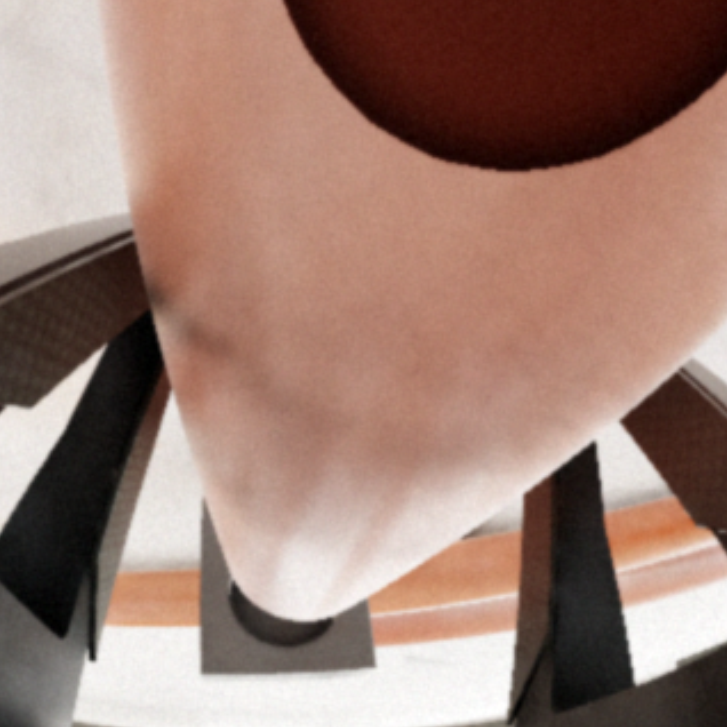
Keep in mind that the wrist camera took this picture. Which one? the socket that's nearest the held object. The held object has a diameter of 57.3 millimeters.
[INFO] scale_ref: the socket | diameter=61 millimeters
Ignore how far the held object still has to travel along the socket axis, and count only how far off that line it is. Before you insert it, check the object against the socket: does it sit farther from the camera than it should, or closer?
Closer

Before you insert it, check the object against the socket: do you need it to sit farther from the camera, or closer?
Farther

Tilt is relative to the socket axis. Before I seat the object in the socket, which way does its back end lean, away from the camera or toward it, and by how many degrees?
Toward the camera, by 11 degrees.
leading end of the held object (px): (303, 542)
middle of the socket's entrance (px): (285, 592)
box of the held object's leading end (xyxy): [224, 469, 381, 620]
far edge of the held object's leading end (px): (326, 473)
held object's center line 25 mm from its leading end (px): (309, 525)
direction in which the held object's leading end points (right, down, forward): [-0.13, 0.50, 0.86]

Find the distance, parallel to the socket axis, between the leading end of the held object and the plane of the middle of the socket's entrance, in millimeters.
Unclear at this size: about 95 to 124 mm. A closer look would help.
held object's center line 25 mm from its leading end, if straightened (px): (313, 513)
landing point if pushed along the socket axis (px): (280, 612)
